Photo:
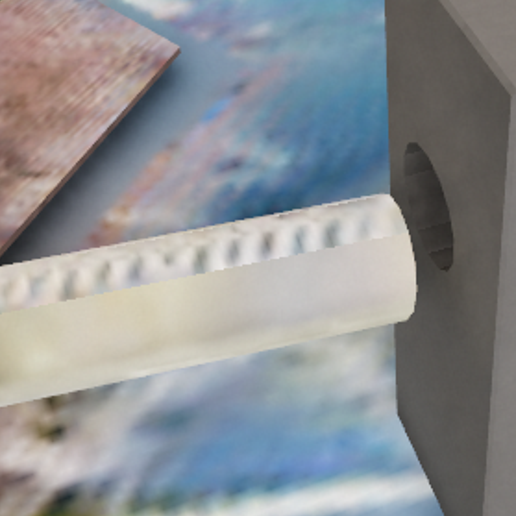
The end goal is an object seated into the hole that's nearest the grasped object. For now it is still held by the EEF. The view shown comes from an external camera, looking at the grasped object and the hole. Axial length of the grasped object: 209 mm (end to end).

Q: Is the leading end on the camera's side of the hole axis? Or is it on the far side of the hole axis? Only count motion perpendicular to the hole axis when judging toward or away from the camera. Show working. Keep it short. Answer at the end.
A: Leading end at x=395, y=256, hole at x=427, y=206
Gap along the axis ≈ 7.2 mm
Pushed straight in, it lands at x=443, y=242
Its miss has a component of 4.8 px towards the camera
Scale that way ≈ 1.93 px/mm
Offset = 4.8 / 1.93 = 2.5 mm
=> camera's side

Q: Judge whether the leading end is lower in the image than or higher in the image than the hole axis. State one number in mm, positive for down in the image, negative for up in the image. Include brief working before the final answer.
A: Leading end at x=395, y=256, hole at x=427, y=206
Gap along the axis ≈ 7.2 mm
Pushed straight in, it lands at x=443, y=242
Its miss has a component of 38.5 px down in the image
Scale that way ≈ 7.02 px/mm
Offset = 38.5 / 7.02 = 5.5 mm
=> 5.5

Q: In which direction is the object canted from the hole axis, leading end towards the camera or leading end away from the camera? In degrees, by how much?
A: 5° away

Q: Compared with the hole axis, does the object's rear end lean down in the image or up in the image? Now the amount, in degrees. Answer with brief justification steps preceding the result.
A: Leading end at x=395, y=256
50 mm back along its center line: x=41, y=327
If it were straight, that would be at x=48, y=353
The difference has a component of 27.6 px up in the image
At about 7.43 px/mm, that's 27.6 / 7.43 = 3.7 mm
Its rear end leans asin(3.7 / 50) = 4° that way, so its leading end points down in the image
=> 4° up

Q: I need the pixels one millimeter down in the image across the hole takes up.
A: 7.0

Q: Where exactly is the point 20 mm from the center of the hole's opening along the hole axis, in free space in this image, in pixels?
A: x=295, y=243

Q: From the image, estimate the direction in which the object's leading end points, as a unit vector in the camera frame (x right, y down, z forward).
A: [0.97, -0.19, 0.18]
